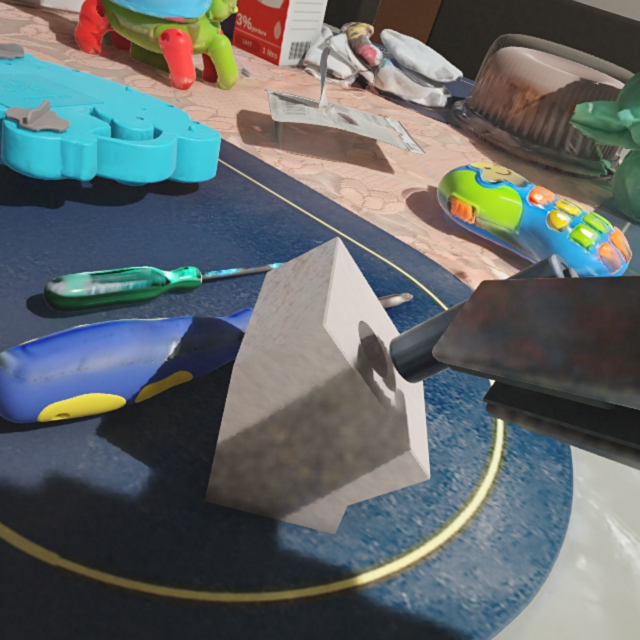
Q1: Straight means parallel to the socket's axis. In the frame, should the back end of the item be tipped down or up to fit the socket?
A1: down
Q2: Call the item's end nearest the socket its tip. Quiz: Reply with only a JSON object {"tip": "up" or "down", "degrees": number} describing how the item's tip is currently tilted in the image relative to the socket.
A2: {"tip": "down", "degrees": 4.0}
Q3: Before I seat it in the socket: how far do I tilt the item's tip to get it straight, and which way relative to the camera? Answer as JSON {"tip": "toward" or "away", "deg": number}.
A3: {"tip": "toward", "deg": 14.0}
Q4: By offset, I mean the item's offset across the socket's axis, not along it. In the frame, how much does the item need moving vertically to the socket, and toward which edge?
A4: 6.4 mm, toward the top edge
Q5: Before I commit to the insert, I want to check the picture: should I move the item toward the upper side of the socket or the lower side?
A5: Move it toward the upper side in the picture.
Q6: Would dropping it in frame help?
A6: No
